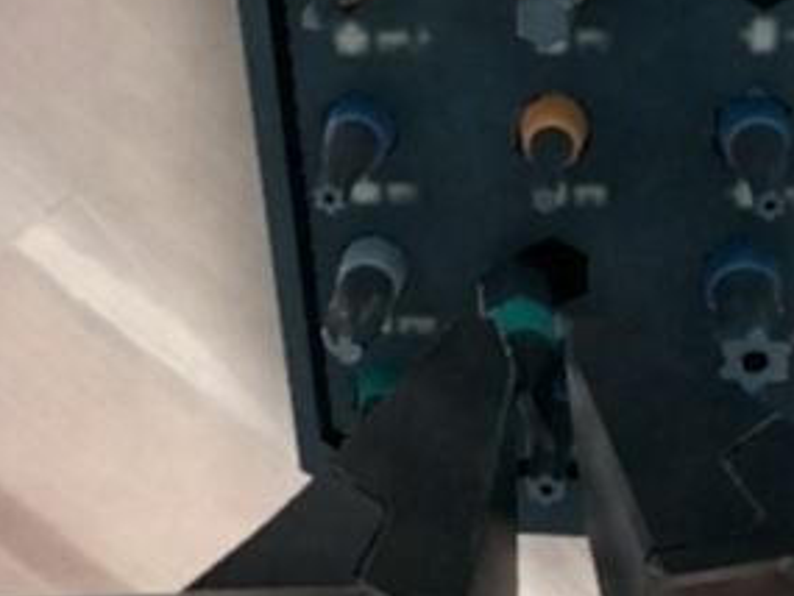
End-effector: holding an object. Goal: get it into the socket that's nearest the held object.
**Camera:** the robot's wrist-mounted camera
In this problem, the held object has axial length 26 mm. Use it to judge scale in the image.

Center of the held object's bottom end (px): [511, 288]
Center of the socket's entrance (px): [551, 273]
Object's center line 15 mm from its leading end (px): [525, 359]
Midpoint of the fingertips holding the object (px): [525, 389]
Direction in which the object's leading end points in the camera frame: [-0.01, -0.43, 0.90]
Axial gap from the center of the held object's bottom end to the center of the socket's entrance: 1.3 mm
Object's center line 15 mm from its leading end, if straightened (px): [498, 374]
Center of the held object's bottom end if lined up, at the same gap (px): [551, 279]
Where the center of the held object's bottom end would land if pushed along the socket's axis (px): [512, 281]

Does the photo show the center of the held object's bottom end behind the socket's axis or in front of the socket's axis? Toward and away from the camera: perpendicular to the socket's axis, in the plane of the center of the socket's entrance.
Behind

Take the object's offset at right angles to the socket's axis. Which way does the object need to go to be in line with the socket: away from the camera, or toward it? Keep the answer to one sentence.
It needs to go toward the camera.

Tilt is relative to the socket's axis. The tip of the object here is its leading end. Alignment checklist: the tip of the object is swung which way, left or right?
left

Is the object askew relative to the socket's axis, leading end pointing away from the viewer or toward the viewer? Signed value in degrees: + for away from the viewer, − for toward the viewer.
7

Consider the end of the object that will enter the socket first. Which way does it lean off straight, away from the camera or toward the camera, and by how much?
Away from the camera, 7°

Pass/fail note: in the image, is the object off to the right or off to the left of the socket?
Off to the left

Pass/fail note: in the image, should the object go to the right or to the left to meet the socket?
To the right
